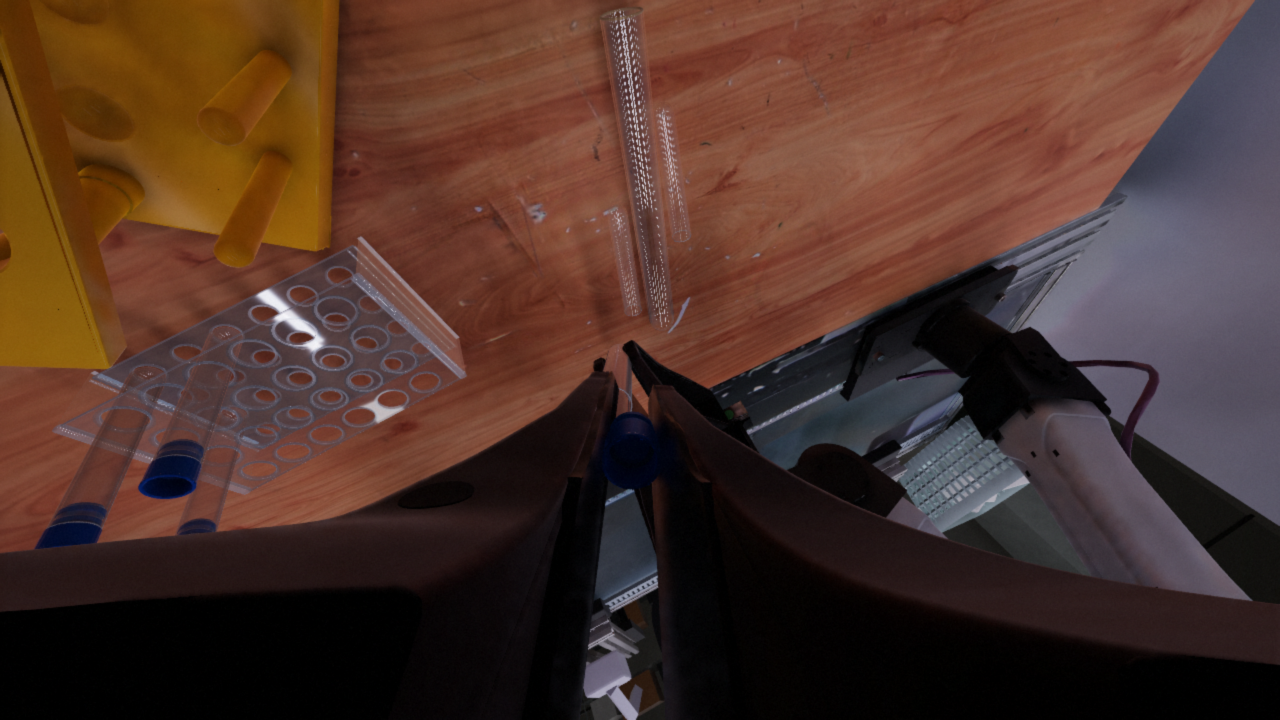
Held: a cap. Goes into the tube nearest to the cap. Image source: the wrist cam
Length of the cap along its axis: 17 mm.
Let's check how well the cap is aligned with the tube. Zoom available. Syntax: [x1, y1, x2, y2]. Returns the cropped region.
[540, 330, 710, 500]
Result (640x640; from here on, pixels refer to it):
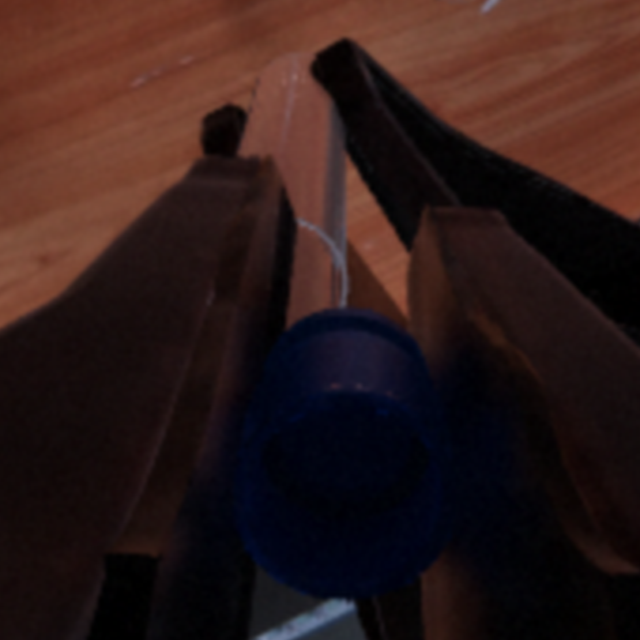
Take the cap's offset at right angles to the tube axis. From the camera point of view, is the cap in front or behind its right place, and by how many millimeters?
In front, 3 mm
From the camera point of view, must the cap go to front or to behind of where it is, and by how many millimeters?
To behind, 3 mm
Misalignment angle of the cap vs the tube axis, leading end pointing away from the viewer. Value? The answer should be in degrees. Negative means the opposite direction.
-1
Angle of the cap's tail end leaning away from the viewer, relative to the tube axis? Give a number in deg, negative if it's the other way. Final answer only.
1
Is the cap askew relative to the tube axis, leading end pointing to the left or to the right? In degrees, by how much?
0 deg
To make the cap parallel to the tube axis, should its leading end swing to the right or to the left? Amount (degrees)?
0 deg
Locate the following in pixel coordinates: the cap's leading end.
[346, 376]
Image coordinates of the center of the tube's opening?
[274, 284]
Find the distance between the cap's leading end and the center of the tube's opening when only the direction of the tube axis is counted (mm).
25 mm
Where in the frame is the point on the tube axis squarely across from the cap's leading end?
[256, 412]
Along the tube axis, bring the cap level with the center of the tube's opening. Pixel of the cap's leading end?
[346, 254]
